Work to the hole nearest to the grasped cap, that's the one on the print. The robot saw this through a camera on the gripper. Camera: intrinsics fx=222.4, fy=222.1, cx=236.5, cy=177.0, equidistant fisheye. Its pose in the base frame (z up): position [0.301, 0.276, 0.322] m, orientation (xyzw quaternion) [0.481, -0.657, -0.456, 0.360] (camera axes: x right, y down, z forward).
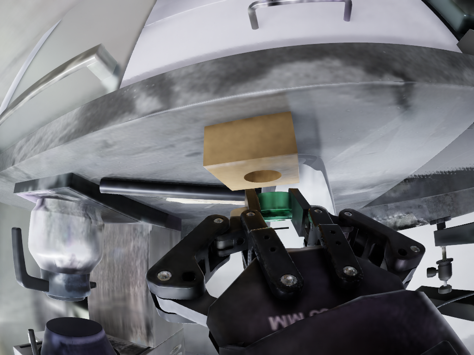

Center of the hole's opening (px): (262, 176)
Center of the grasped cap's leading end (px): (271, 195)
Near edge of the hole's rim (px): (261, 170)
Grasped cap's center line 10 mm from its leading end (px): (272, 207)
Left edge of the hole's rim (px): (243, 178)
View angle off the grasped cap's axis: 80 degrees
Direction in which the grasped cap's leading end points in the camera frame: [-0.03, -0.97, 0.25]
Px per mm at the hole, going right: 1.2
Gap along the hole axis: 21 mm
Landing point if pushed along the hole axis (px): (269, 169)
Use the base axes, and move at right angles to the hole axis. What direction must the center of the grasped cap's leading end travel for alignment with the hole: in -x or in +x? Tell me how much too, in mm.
Unclear from this view: somewhere between 20 mm -x and 9 mm -x. A closer look or another angle would help.
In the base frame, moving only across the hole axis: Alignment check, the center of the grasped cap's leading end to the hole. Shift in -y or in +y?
+y
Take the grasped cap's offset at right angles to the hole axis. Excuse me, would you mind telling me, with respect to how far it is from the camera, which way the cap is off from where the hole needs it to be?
Too near the camera
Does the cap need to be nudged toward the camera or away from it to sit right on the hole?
Away from it
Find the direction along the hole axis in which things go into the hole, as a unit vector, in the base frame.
[0.00, 0.00, -1.00]
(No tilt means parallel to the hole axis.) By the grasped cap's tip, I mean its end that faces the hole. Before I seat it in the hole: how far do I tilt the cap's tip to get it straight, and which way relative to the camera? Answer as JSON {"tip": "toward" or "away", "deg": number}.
{"tip": "away", "deg": 4}
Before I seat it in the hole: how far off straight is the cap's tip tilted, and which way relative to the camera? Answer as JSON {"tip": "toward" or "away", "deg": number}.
{"tip": "toward", "deg": 4}
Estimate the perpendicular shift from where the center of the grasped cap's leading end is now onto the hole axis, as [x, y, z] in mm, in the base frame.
[-14.8, 8.1, 0.0]
